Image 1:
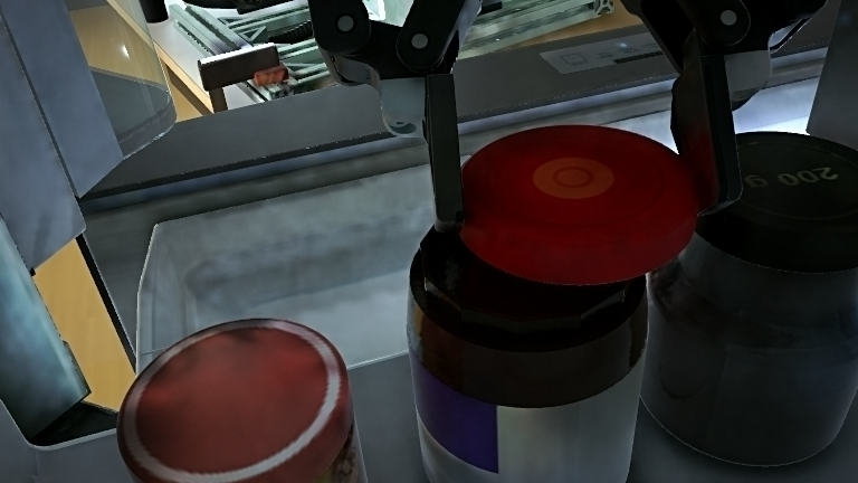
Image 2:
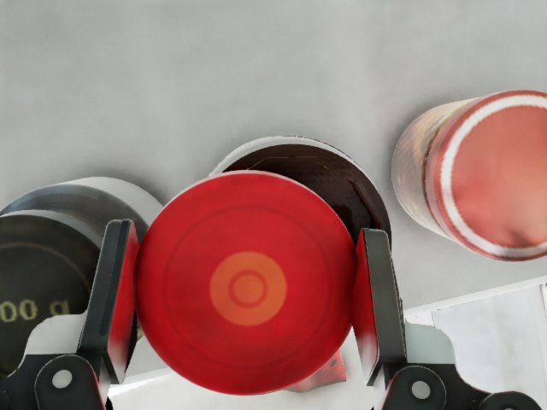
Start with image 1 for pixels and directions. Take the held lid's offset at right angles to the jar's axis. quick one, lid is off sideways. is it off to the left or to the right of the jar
to the right
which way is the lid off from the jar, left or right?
right
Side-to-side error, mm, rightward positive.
12.1 mm
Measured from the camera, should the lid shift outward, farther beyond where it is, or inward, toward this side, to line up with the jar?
Inward
